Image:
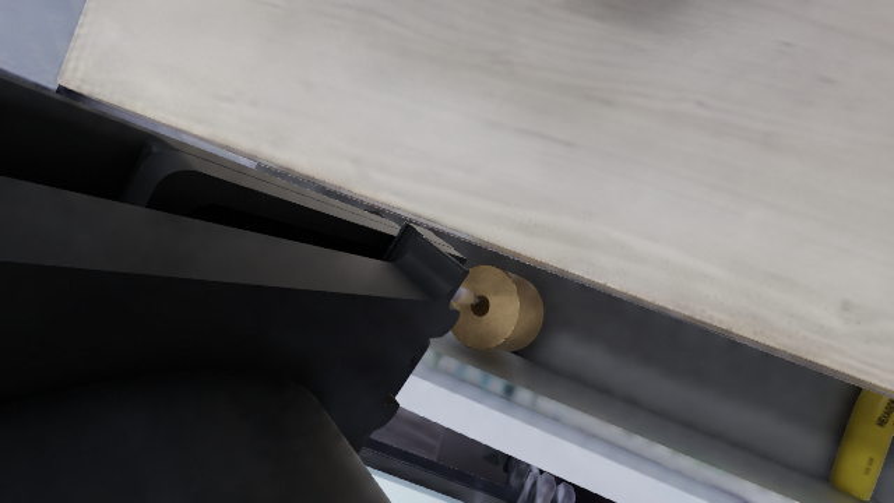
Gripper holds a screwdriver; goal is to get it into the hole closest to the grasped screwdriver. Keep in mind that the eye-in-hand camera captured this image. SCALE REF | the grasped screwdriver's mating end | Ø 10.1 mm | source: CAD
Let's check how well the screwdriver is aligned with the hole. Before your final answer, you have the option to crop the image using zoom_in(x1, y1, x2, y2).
zoom_in(400, 240, 540, 380)
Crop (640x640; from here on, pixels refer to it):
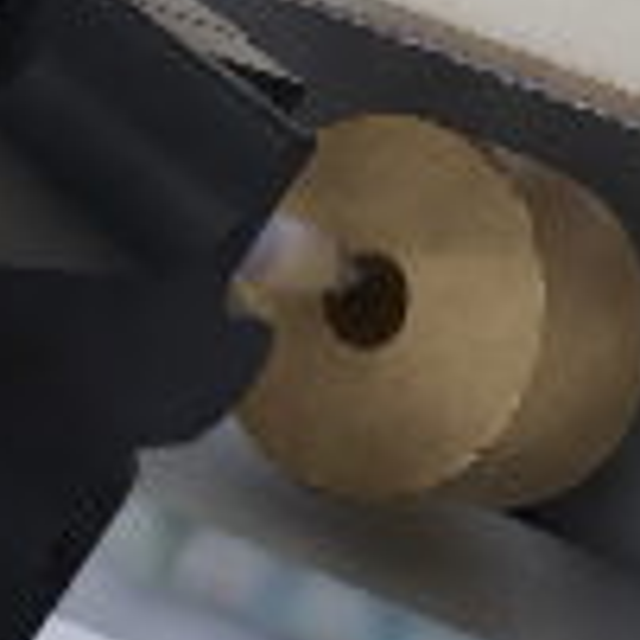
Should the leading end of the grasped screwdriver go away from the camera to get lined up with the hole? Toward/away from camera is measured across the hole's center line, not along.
no
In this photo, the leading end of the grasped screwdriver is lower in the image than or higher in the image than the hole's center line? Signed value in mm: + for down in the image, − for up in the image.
-3
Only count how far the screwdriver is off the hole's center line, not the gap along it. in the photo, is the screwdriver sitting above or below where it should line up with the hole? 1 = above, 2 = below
1
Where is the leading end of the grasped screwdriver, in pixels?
(358, 275)
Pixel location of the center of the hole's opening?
(366, 300)
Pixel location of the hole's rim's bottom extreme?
(354, 349)
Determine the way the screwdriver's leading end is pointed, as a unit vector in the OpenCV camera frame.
[0.58, 0.24, 0.78]
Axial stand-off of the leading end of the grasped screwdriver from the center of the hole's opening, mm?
0 mm
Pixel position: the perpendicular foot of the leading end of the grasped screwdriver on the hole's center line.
(364, 300)
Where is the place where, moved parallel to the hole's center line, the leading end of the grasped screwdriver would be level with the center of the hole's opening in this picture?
(359, 275)
